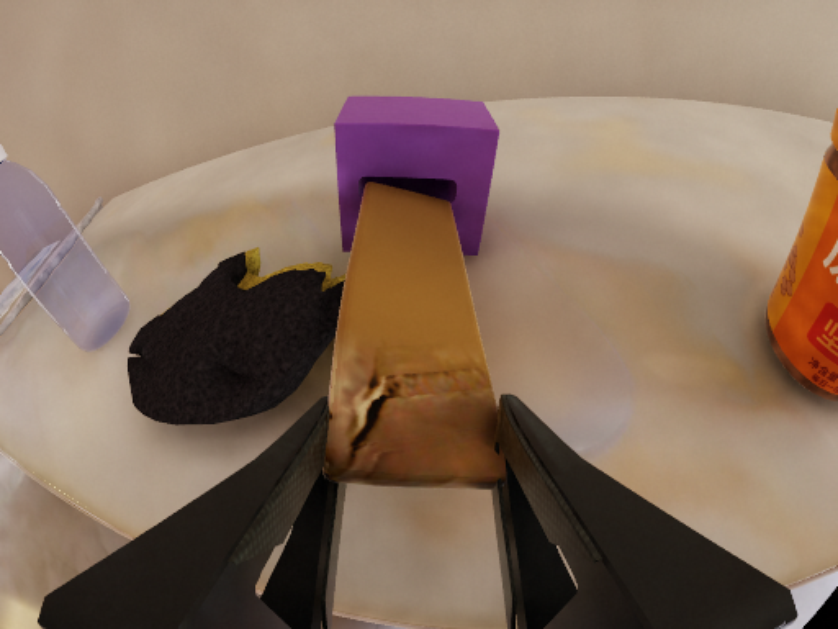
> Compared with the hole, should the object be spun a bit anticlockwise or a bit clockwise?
anticlockwise
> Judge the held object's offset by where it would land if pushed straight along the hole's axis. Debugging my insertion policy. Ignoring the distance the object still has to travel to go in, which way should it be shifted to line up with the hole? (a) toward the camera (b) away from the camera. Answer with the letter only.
a
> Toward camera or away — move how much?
3 mm toward the camera.
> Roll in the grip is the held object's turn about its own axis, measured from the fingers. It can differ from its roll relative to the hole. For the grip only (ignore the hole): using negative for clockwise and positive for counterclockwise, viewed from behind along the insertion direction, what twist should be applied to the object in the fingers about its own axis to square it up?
17°
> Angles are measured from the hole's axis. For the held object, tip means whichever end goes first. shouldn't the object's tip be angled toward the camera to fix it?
yes
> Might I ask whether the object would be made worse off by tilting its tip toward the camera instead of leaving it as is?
No
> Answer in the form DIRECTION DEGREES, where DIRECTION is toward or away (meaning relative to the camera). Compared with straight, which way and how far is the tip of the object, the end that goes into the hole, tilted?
away 4
